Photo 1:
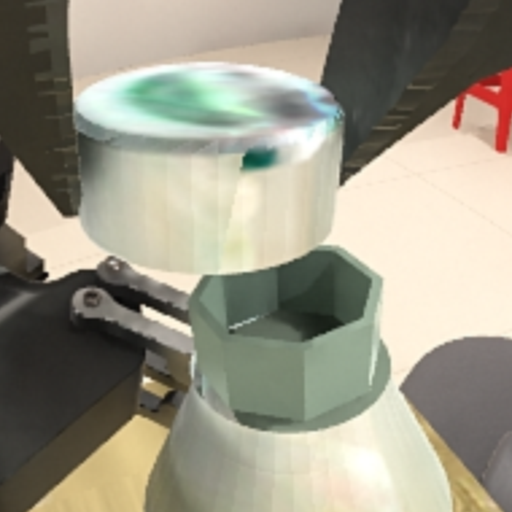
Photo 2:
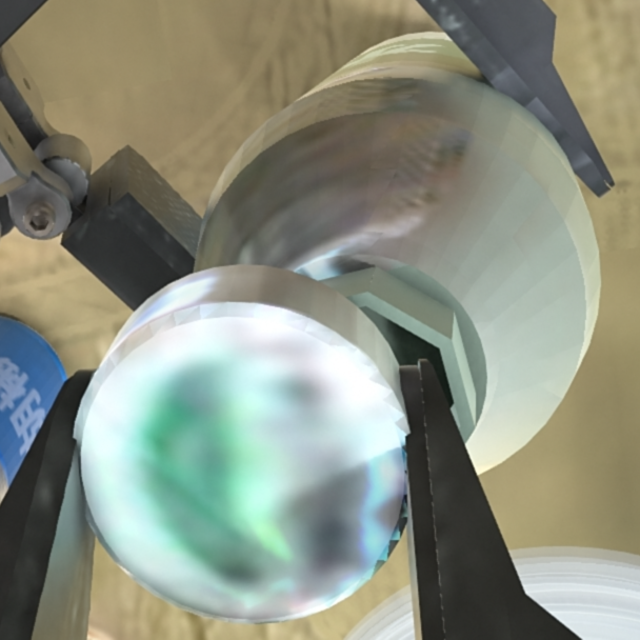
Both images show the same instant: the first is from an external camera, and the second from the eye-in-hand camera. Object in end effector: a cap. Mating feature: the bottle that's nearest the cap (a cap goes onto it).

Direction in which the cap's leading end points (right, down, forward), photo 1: [-0.04, 0.74, 0.67]
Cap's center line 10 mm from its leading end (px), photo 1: (206, 131)
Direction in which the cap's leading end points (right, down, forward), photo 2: [0.13, -0.29, 0.95]
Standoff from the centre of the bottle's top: 11.2 mm

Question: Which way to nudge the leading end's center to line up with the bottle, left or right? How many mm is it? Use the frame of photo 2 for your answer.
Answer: 9.1 mm right

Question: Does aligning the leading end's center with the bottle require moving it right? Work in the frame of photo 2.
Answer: Yes

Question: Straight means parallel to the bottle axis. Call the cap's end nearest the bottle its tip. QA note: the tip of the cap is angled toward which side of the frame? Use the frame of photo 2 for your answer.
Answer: Left

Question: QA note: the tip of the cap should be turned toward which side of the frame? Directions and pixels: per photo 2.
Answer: Right
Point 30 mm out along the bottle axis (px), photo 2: (318, 532)
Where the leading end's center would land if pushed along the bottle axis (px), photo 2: (269, 377)
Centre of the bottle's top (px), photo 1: (286, 288)
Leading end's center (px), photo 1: (206, 210)
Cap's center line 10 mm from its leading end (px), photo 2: (244, 454)
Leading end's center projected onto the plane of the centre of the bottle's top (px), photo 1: (215, 287)
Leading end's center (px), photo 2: (252, 413)
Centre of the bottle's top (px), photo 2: (351, 408)
